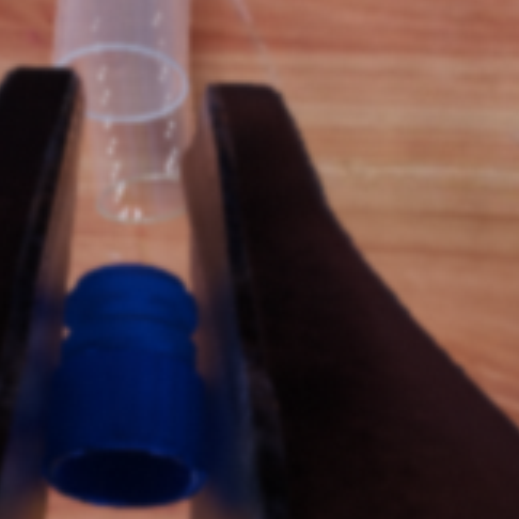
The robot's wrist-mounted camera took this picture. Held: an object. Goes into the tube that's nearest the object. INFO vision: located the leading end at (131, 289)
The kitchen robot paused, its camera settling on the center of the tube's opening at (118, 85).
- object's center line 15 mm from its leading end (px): (124, 458)
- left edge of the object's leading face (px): (64, 286)
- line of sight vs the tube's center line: 57°
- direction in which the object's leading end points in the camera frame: [0.07, -0.87, 0.49]
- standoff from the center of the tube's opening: 20.1 mm
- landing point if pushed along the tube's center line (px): (141, 85)
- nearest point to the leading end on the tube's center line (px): (107, 289)
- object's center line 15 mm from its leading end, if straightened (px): (122, 459)
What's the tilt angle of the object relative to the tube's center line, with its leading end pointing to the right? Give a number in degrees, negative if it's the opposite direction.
-1
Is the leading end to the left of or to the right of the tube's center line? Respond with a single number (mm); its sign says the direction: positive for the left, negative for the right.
-2.0
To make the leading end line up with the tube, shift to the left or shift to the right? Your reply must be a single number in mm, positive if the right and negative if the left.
-2.0
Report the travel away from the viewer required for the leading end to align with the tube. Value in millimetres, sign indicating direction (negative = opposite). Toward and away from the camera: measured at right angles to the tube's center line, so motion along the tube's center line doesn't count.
0.2
